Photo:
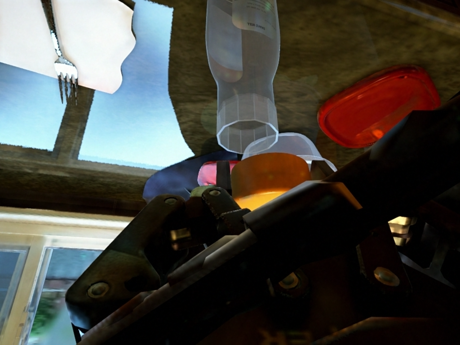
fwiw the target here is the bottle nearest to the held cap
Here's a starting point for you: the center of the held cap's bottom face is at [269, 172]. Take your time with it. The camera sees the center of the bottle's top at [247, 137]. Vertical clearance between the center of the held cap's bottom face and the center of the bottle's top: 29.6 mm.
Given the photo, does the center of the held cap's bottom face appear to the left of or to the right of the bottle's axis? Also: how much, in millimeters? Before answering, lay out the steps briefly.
Leading end at [269, 172], bottle at [247, 137]
Gap along the axis ≈ 29.6 mm
Pushed straight on, it lands at [265, 130]
Its miss has a component of 18.6 px to the right
Scale that way ≈ 1.55 px/mm
Offset = 18.6 / 1.55 = 12.0 mm
=> 12.0 mm right
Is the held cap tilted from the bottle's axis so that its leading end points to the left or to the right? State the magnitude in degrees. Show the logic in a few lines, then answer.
Leading end at [269, 172]
10 mm back along its center line: [270, 187]
If it were straight, that would be at [270, 187]
The difference has a component of 0.3 px to the right
At about 1.77 px/mm, that's 0.3 / 1.77 = 0.2 mm
Its rear end leans asin(0.2 / 10) = 1° that way, so its leading end points to the left
=> 1 degree left
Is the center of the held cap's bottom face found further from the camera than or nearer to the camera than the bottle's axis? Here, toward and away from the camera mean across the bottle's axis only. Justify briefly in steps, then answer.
Leading end at [269, 172], bottle at [247, 137]
Gap along the axis ≈ 29.6 mm
Pushed straight on, it lands at [265, 130]
Its miss has a component of 6.1 px nearer to the camera
Scale that way ≈ 0.88 px/mm
Offset = 6.1 / 0.88 = 6.9 mm
=> nearer
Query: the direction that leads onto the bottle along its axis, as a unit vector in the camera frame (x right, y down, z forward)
[-0.01, -0.89, 0.46]
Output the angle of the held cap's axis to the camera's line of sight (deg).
63
